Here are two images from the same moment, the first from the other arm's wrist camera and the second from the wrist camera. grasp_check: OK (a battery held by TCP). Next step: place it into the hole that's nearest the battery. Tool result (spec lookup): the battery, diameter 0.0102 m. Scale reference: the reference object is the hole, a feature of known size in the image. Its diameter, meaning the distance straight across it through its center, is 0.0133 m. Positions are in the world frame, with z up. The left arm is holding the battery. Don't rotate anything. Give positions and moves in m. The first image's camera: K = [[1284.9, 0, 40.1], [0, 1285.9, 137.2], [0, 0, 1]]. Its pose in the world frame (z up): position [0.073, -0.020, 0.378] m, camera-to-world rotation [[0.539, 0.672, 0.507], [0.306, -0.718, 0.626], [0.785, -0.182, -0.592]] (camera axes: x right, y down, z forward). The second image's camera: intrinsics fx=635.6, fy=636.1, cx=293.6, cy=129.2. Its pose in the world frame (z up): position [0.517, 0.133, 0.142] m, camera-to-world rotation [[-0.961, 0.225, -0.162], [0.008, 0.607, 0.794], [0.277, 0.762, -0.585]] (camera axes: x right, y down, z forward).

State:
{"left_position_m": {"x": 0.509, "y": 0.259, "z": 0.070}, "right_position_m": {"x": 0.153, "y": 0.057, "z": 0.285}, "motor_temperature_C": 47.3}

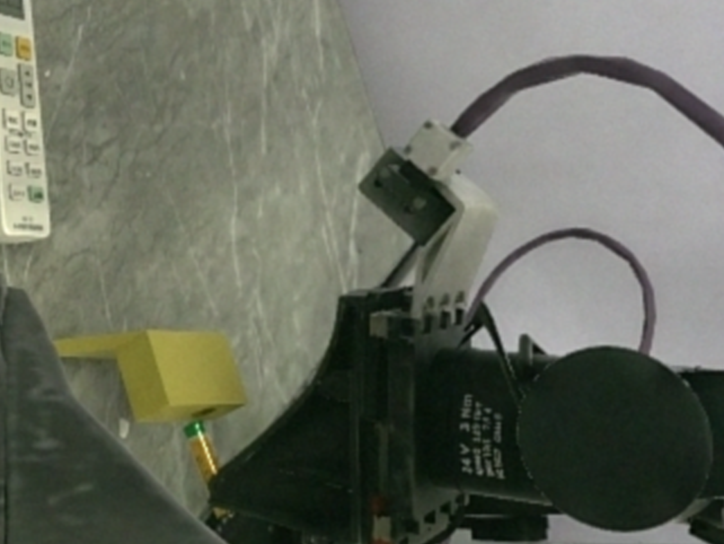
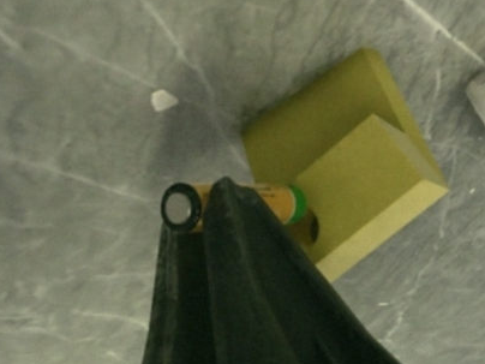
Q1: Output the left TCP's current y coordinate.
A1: 0.259 m
